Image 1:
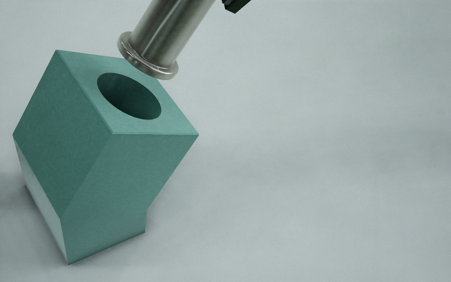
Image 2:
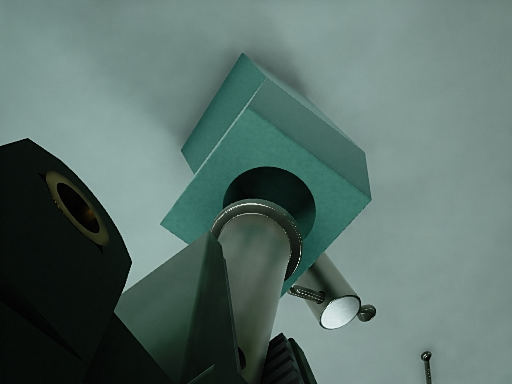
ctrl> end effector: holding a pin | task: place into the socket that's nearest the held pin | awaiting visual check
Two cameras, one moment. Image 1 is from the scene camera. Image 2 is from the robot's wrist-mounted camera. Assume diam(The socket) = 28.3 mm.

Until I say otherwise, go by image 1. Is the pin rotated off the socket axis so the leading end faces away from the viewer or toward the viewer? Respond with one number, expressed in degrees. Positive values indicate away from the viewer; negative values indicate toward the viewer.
-1

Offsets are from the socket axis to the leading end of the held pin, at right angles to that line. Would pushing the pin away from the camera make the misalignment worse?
Yes

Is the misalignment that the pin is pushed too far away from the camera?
Yes

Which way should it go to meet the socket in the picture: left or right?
Right

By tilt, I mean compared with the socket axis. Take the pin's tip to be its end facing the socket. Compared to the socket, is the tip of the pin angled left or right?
Left.

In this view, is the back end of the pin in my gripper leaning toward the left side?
No
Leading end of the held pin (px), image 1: (146, 58)
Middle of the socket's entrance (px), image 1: (129, 95)
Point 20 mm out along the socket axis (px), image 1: (153, 56)
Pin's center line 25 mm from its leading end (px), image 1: (179, 6)
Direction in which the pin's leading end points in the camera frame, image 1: [-0.55, 0.72, 0.43]
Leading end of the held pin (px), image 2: (256, 241)
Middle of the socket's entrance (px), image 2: (268, 210)
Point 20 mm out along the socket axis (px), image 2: (260, 240)
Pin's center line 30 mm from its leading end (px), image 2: (235, 298)
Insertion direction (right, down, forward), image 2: [0.14, -0.37, 0.92]
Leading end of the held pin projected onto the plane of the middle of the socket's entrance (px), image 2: (263, 217)
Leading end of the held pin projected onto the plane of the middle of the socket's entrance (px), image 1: (126, 91)
